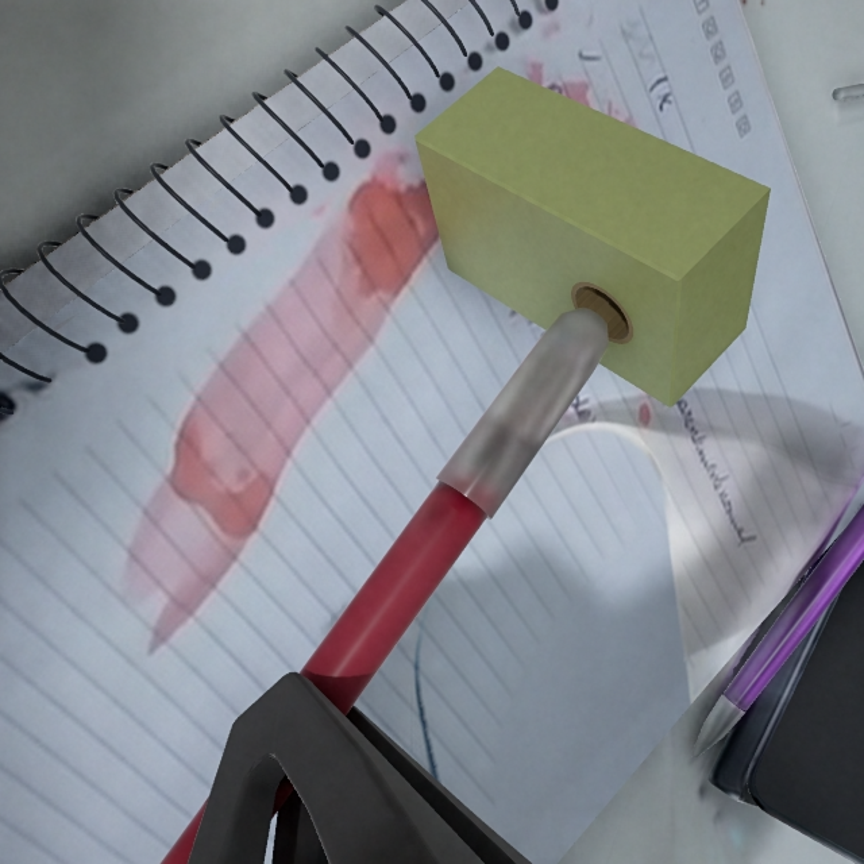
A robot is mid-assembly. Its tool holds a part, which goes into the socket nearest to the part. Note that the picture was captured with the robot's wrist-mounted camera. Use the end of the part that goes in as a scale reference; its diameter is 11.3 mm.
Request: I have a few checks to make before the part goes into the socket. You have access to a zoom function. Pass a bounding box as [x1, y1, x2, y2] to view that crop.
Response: [420, 250, 670, 500]
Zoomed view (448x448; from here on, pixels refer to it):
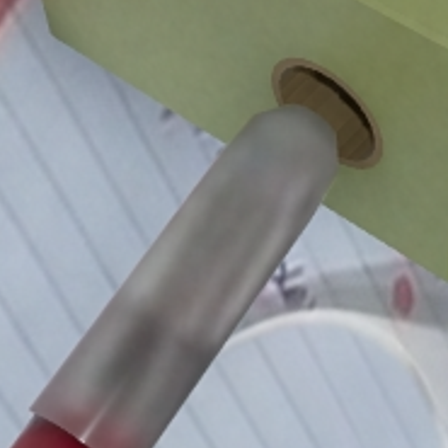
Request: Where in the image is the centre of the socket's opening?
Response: (326, 114)
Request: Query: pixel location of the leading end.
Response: (314, 118)
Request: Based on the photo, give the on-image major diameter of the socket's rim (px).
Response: 122 px
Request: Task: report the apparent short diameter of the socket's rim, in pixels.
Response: 59 px
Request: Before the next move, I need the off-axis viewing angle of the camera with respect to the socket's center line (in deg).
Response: 62°
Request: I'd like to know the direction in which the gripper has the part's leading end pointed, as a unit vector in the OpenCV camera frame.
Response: [0.59, -0.80, 0.15]
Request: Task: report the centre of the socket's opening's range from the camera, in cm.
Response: 16.3 cm
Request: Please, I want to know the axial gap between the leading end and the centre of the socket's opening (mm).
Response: 1.6 mm
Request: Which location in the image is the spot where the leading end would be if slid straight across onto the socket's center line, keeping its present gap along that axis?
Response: (316, 124)
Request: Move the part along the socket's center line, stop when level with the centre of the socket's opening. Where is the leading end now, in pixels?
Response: (324, 108)
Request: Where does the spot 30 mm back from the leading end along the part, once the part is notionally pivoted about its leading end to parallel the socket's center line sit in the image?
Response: (110, 319)
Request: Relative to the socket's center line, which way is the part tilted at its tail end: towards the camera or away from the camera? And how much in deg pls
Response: away, 7°
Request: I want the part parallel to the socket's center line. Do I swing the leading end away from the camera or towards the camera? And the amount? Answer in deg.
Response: away, 7°
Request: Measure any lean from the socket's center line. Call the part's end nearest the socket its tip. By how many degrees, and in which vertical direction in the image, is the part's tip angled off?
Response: 9° up
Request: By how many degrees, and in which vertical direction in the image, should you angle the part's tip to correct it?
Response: 9° down
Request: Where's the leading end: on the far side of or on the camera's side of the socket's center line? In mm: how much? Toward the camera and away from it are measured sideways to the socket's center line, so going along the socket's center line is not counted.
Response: camera's side, 0.6 mm
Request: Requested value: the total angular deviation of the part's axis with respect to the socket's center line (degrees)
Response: 11°
